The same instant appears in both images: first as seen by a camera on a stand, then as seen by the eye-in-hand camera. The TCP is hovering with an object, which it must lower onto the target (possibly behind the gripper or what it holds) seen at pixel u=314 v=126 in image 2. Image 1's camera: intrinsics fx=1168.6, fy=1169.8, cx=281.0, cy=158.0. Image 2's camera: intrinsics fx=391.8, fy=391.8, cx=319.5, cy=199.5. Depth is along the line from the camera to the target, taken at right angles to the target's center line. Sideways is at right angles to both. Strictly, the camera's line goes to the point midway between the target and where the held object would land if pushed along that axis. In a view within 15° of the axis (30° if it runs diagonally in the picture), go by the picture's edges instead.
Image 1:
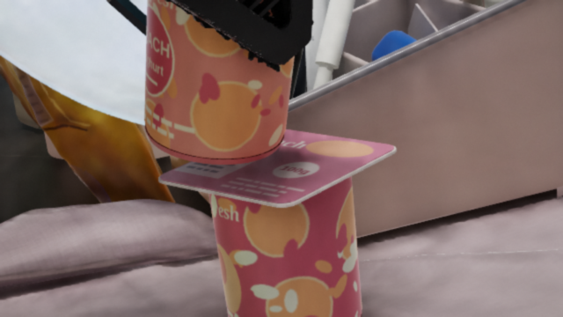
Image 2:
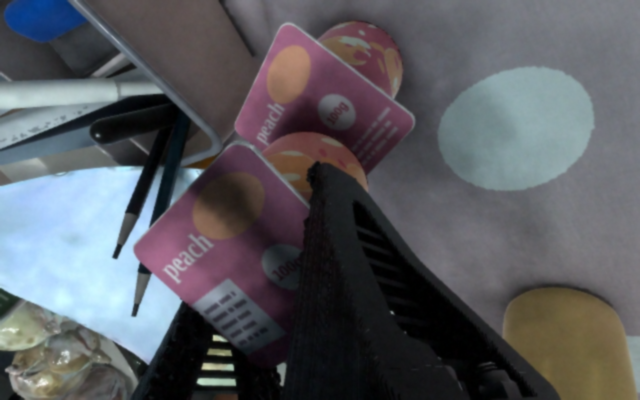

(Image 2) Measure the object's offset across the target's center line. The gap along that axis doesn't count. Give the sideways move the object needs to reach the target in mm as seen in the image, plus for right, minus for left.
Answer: -13 mm

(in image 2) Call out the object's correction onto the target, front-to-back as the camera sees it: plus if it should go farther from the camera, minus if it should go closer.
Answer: -16 mm

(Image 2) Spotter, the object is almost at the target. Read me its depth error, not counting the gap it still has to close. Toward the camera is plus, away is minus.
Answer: -16 mm

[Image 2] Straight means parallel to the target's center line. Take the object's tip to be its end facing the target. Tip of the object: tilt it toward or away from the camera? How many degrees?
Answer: Toward, 14°

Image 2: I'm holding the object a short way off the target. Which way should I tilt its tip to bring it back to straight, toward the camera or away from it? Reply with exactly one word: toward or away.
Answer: toward

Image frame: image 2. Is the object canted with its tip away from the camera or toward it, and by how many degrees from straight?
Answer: Tip away from the camera, 14°
